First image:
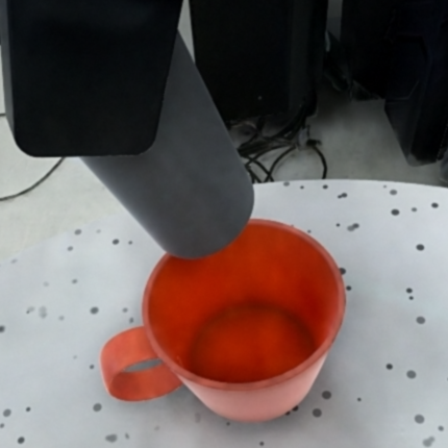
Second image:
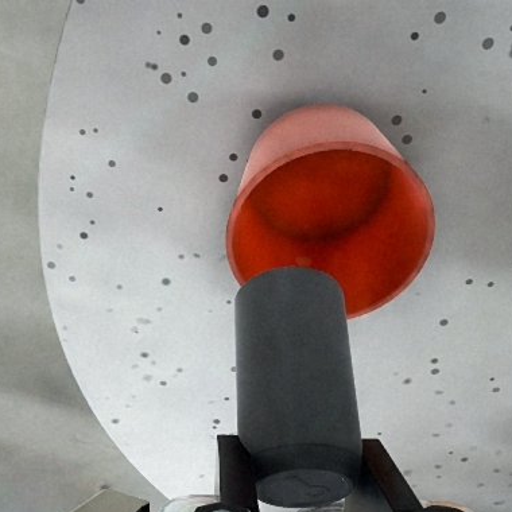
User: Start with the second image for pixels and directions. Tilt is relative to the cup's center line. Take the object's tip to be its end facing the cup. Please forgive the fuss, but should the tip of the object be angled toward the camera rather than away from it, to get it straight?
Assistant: No

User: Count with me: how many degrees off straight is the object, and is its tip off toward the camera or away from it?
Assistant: 16 degrees, toward the camera.

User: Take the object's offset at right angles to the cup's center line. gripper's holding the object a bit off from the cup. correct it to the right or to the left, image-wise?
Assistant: to the right

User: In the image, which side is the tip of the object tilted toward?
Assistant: Right

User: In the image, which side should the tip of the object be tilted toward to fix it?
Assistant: Left

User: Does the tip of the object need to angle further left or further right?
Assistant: Further left
